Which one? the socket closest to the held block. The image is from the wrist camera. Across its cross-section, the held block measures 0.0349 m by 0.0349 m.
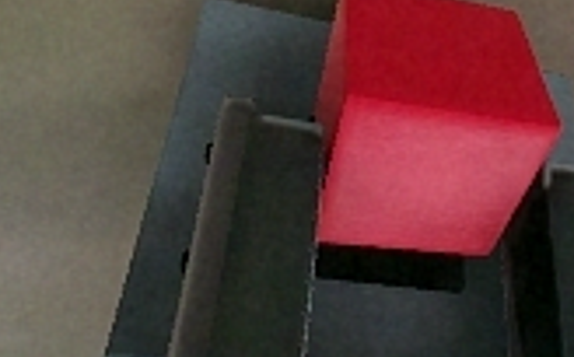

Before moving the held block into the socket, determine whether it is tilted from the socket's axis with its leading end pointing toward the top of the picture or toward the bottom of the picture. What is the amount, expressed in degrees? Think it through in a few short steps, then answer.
Leading end at (396, 182)
30 mm back along its center line: (438, 67)
If it were straight, that would be at (444, 105)
The difference has a component of 42.3 px toward the top of the picture
At about 4.84 px/mm, that's 42.3 / 4.84 = 8.7 mm
Its tail end leans asin(8.7 / 30) = 17° that way, so its leading end points toward the bottom of the picture
Answer: Down, 17°
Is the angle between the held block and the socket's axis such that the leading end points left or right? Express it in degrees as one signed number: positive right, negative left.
1
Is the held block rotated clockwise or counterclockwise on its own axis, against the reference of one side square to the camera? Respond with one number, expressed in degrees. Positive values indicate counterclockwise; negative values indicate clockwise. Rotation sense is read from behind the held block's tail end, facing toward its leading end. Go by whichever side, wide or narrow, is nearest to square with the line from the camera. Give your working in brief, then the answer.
Across its leading end, its midline runs from (310, 172) to (475, 191)
Square to the camera, that would run from (316, 153) to (475, 211)
So it's rolled about 19° counterclockwise
Answer: 19
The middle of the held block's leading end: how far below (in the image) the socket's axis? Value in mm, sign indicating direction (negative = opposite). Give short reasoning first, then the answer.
Leading end at (396, 182), socket at (383, 201)
Gap along the axis ≈ 10.7 mm
Pushed straight in, it lands at (383, 202)
Its miss has a component of 1.8 px toward the bottom of the picture
Scale that way ≈ 4.16 px/mm
Offset = 1.8 / 4.16 = 0.4 mm
Answer: 0.4
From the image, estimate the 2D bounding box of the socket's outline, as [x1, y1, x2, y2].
[285, 114, 464, 294]
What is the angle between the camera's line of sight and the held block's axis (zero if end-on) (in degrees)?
45°
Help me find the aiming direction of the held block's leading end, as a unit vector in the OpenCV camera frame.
[-0.29, 0.72, 0.64]
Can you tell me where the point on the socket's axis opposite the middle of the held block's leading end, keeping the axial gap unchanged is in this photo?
(396, 180)
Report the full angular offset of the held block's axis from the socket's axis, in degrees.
17°
